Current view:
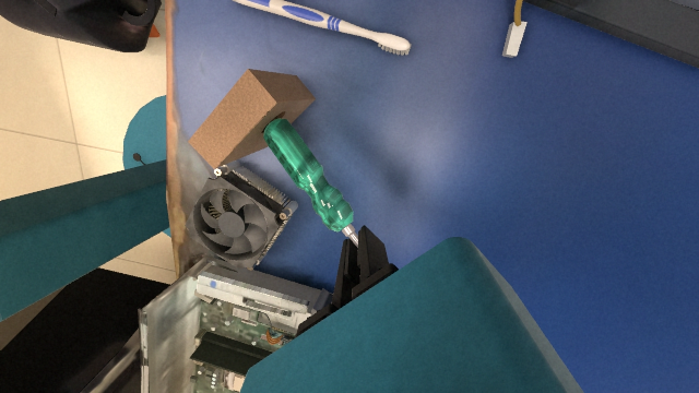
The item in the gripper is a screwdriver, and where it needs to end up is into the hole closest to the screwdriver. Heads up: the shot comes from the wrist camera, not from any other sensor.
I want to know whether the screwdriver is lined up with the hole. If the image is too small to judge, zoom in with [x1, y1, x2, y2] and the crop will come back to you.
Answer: [210, 60, 360, 210]
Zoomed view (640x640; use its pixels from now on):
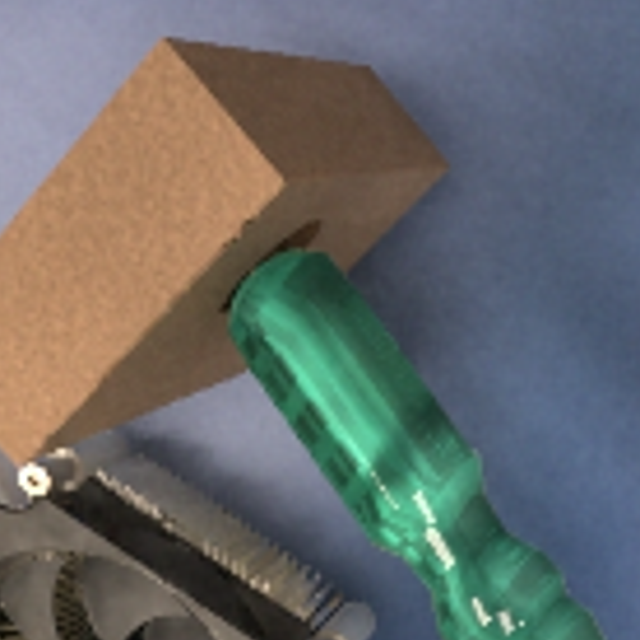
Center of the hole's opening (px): (272, 266)
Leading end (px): (267, 281)
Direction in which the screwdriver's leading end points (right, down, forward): [-0.60, -0.79, 0.08]
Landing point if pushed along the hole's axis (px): (260, 273)
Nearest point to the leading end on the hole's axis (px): (279, 274)

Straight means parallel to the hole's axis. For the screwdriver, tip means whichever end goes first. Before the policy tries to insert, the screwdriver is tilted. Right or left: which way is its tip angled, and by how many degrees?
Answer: Right, 4 degrees

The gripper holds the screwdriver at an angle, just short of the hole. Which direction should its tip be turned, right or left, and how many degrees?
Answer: Left, 4 degrees

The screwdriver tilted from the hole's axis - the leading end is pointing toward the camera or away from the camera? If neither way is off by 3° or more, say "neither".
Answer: Away

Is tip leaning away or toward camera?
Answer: away

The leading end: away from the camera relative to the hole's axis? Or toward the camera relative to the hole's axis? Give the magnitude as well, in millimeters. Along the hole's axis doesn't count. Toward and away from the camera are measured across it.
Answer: Hard to tell from this view: probably between 11.0 mm toward and 6.0 mm away. A closer look or another angle would help.
